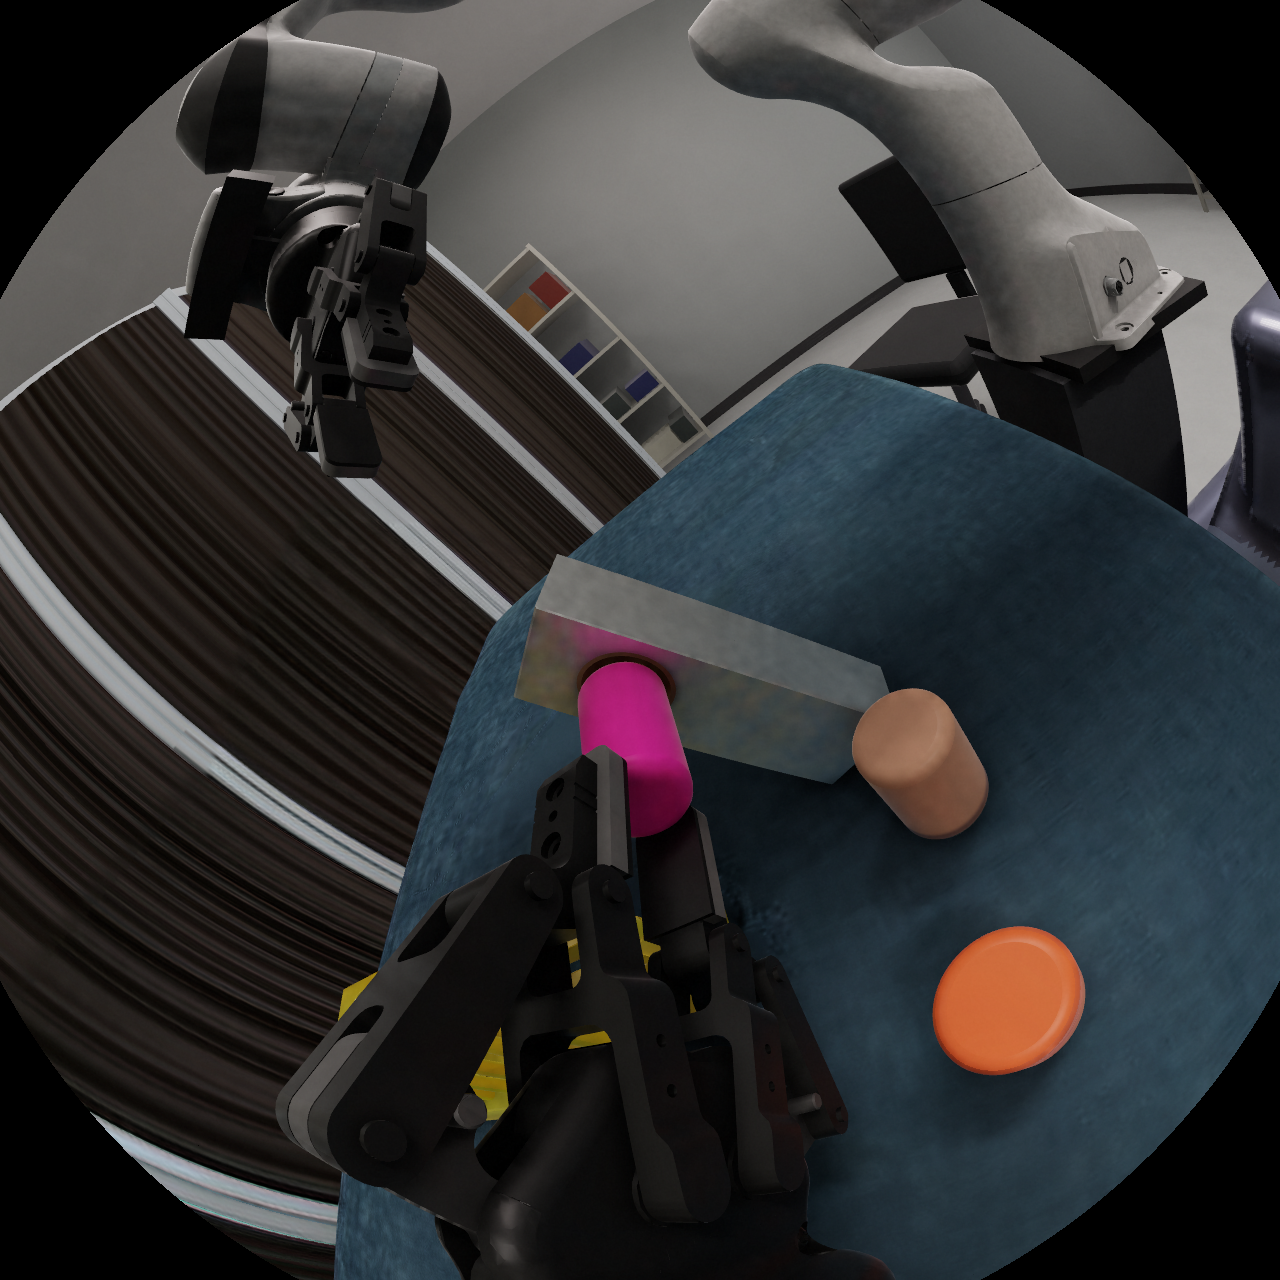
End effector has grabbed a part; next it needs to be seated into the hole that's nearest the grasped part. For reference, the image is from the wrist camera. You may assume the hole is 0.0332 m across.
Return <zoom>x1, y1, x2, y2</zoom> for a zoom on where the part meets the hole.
<zoom>440, 550, 760, 870</zoom>
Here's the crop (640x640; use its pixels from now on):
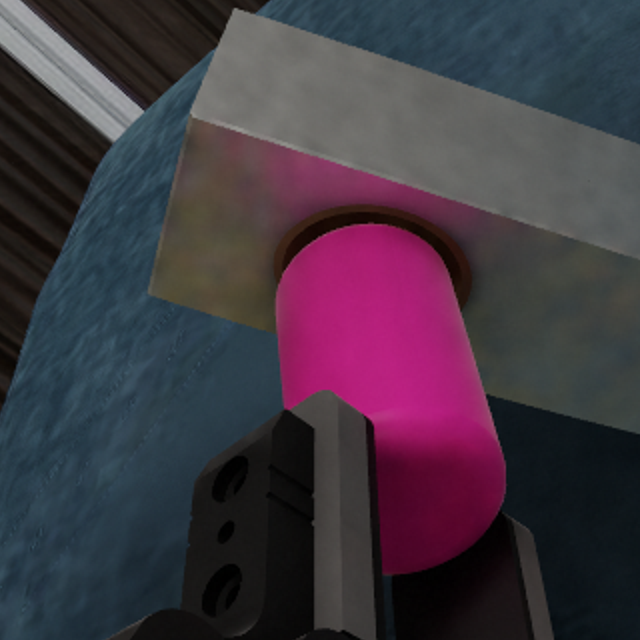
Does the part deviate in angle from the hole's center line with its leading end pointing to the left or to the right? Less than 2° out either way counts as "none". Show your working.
Leading end at [364, 301]
50 mm back along its center line: [414, 491]
If it were straight, that would be at [324, 551]
The difference has a component of 77.3 px to the right
At about 7.06 px/mm, that's 77.3 / 7.06 = 10.9 mm
Its rear end leans asin(10.9 / 50) = 13° that way, so its leading end points to the left
Answer: Left
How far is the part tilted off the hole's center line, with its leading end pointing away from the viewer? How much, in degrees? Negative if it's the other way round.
+18
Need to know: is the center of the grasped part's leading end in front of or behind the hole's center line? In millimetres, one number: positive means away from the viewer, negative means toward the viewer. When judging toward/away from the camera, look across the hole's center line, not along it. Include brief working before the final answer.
Leading end at [364, 301], hole at [371, 277]
Gap along the axis ≈ 7.6 mm
Pushed straight in, it lands at [369, 271]
Its miss has a component of 5.9 px toward the viewer
Scale that way ≈ 3.7 px/mm
Offset = 5.9 / 3.7 = 1.6 mm
Answer: -1.6
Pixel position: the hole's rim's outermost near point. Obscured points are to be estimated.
[382, 212]
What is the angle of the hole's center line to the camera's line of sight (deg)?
47°
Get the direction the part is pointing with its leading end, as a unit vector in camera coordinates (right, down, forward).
[-0.17, -0.42, 0.89]
